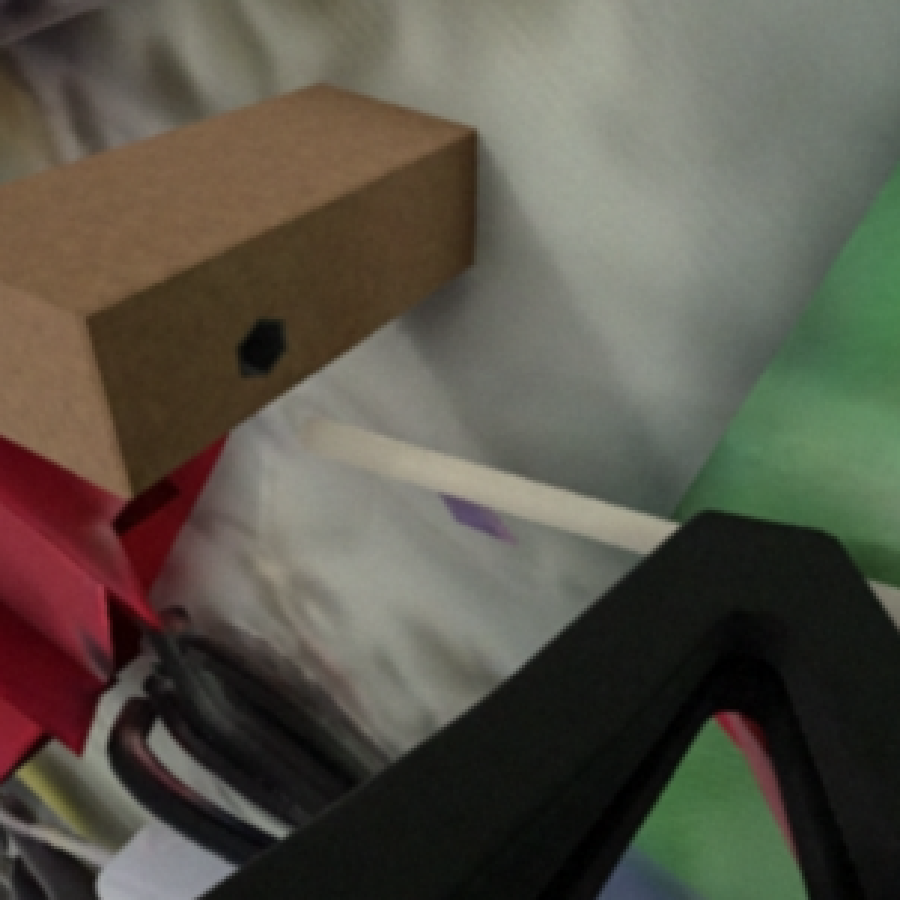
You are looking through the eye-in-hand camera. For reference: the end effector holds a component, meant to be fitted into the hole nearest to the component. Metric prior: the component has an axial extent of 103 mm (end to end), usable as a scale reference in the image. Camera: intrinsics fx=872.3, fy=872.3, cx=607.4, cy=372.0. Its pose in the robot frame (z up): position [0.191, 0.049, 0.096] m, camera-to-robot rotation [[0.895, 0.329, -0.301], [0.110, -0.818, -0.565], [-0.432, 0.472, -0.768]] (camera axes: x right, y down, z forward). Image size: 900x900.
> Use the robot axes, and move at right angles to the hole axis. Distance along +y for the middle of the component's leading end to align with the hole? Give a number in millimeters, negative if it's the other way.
14
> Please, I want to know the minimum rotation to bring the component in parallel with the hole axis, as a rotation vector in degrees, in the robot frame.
[0, -6, -3]
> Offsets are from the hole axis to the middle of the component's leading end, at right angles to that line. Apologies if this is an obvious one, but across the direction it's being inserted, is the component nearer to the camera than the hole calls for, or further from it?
further
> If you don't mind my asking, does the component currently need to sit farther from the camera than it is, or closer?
closer
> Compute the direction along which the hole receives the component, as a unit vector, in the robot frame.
[-1.00, 0.00, 0.00]
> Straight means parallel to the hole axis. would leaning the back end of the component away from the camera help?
no
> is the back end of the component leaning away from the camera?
yes
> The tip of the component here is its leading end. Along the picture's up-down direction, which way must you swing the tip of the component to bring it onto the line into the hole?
Upward
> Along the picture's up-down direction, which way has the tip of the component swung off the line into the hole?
Downward
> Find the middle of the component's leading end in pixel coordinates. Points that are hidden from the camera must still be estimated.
(306, 431)
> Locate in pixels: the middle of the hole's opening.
(263, 348)
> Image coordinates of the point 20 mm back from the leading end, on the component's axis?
(461, 478)
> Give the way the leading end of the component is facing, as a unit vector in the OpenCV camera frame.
[-0.94, -0.24, 0.25]
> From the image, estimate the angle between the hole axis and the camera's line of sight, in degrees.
52
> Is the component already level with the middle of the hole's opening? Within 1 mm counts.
yes
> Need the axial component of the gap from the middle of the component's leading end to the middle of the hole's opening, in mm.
1
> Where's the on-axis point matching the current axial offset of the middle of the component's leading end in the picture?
(267, 350)
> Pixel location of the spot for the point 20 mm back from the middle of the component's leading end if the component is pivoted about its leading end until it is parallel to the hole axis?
(451, 495)
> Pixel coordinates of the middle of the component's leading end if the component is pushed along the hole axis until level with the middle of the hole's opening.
(302, 430)
